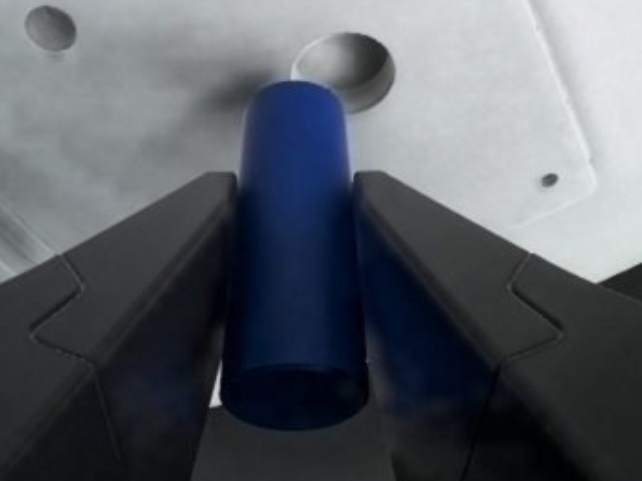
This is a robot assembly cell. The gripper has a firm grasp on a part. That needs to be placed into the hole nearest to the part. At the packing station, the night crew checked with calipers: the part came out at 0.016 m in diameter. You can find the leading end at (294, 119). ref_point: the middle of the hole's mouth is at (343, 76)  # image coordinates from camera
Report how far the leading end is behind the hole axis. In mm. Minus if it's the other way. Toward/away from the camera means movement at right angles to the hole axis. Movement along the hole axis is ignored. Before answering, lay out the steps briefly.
Leading end at (294, 119), hole at (343, 76)
Gap along the axis ≈ 9.3 mm
Pushed straight in, it lands at (293, 83)
Its miss has a component of 3.8 px away from the viewer
Scale that way ≈ 4.77 px/mm
Offset = 3.8 / 4.77 = 0.8 mm
Final answer: 0.8

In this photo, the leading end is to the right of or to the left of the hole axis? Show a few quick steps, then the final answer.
Leading end at (294, 119), hole at (343, 76)
Gap along the axis ≈ 9.3 mm
Pushed straight in, it lands at (293, 83)
Its miss has a component of 50.1 px to the left
Scale that way ≈ 5.98 px/mm
Offset = 50.1 / 5.98 = 8.4 mm
Final answer: left

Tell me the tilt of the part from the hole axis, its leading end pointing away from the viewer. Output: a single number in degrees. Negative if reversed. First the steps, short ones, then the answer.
Leading end at (294, 119)
30 mm back along its center line: (294, 269)
If it were straight, that would be at (296, 271)
The difference has a component of 1.7 px toward the viewer
At about 4.79 px/mm, that's 1.7 / 4.79 = 0.4 mm
Its back end leans asin(0.4 / 30) = 1° that way, so its leading end points away from the viewer
Final answer: 1
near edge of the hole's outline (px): (341, 33)
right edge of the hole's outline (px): (394, 72)
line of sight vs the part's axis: 39 degrees
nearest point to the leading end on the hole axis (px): (347, 111)
